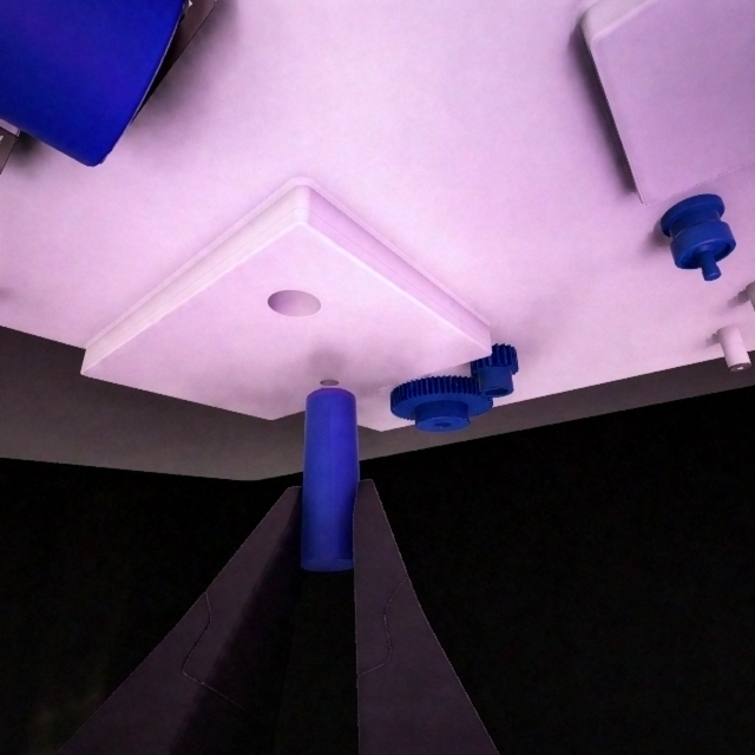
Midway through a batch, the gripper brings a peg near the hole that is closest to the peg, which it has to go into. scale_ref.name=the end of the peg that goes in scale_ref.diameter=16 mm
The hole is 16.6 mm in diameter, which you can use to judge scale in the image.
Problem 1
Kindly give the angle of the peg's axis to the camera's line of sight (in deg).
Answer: 58.6
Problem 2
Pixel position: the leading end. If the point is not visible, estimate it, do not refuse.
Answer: (331, 400)
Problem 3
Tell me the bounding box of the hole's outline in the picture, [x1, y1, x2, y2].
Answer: [268, 290, 320, 317]
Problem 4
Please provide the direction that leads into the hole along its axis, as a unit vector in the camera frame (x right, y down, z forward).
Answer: [-0.02, -0.93, 0.36]
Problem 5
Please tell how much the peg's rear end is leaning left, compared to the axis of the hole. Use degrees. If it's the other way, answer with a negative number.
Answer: -0.7
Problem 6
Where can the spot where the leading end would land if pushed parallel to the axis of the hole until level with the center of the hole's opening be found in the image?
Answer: (332, 318)
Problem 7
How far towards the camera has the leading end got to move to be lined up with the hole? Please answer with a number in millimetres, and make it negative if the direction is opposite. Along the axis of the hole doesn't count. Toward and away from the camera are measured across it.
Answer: +7
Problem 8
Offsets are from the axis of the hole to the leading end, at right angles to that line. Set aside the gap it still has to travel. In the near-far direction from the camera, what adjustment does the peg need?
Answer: Move it nearer the camera.
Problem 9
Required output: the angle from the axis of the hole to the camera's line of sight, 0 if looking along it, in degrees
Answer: 59.6
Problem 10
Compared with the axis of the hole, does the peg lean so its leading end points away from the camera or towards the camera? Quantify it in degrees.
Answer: 13.3° away
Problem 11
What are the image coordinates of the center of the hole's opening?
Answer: (294, 304)
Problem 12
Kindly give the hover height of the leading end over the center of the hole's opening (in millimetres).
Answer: 30
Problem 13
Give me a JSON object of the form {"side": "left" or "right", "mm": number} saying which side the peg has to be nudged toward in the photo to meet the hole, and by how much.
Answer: {"side": "left", "mm": 13}
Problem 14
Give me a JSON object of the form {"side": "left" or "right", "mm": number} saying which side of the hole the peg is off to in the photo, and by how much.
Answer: {"side": "right", "mm": 13}
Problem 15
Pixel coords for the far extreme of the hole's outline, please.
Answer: (295, 317)
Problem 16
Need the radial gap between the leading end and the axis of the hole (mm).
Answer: 15
